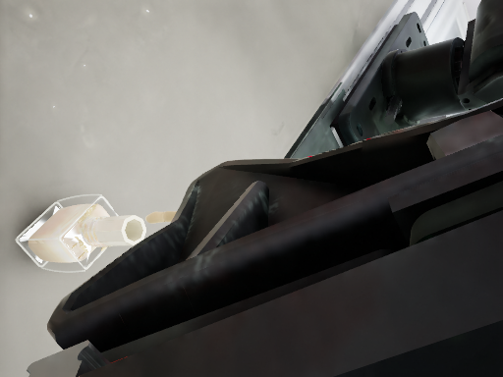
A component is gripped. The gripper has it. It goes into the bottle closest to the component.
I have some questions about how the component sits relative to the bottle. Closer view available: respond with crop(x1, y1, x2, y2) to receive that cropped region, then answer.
crop(80, 160, 220, 300)
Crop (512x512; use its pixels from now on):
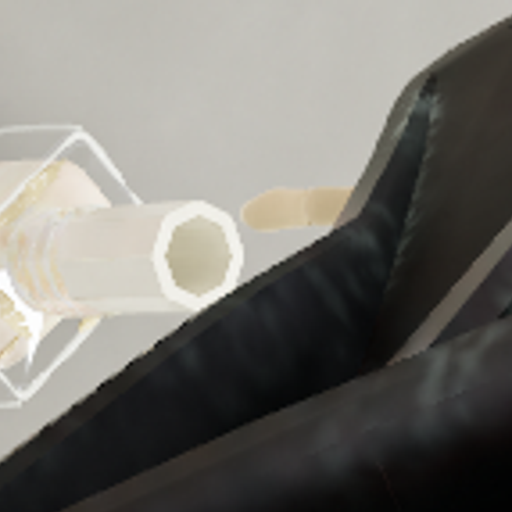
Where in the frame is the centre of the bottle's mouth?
(198, 255)
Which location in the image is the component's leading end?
(249, 211)
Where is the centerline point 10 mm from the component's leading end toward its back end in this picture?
(317, 206)
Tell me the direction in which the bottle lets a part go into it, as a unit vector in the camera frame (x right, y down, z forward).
[-0.75, 0.08, 0.65]
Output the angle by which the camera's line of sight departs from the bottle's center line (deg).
36°
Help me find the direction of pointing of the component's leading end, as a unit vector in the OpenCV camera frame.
[-0.73, 0.08, 0.68]
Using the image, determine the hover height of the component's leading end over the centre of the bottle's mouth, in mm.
19 mm
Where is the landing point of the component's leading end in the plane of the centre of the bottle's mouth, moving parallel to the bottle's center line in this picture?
(130, 219)
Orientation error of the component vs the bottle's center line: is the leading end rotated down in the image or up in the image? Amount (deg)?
0°
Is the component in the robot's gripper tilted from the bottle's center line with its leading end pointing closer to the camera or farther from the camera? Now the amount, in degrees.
farther, 2°
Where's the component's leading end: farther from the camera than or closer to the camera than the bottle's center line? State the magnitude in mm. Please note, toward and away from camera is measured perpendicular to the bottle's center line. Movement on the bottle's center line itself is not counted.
closer, 8 mm
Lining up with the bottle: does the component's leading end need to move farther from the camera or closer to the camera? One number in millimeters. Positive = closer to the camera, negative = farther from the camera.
-8
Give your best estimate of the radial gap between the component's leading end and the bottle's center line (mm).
9 mm
